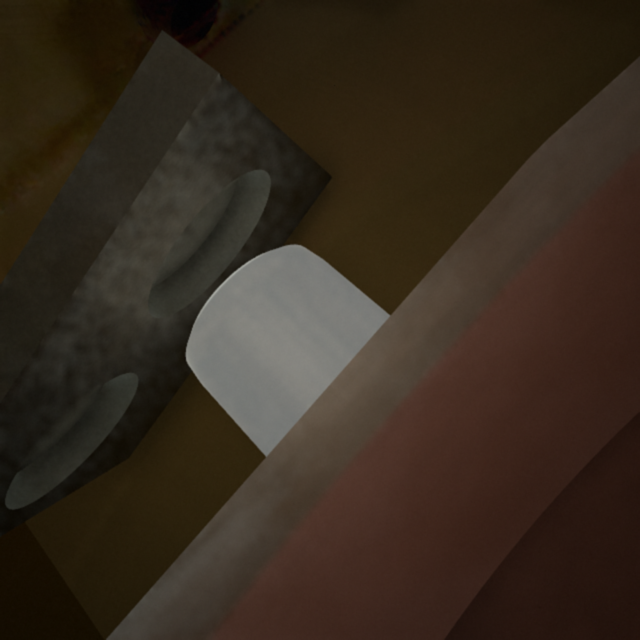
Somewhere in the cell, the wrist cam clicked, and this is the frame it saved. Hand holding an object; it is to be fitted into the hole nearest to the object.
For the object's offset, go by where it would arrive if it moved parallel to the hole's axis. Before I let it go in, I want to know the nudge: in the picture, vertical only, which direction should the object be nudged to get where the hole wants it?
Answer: Up

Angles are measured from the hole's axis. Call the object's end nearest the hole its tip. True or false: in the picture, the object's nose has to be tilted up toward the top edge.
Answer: False

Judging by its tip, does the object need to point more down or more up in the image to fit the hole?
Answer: down

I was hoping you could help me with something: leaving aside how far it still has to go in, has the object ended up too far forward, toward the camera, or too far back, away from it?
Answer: back

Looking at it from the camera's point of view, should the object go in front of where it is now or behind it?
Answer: front

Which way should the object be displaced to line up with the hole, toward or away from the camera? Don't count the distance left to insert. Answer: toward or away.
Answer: toward

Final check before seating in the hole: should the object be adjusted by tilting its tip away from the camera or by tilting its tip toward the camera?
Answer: It should be adjusted by tilting its tip 12° toward the camera.
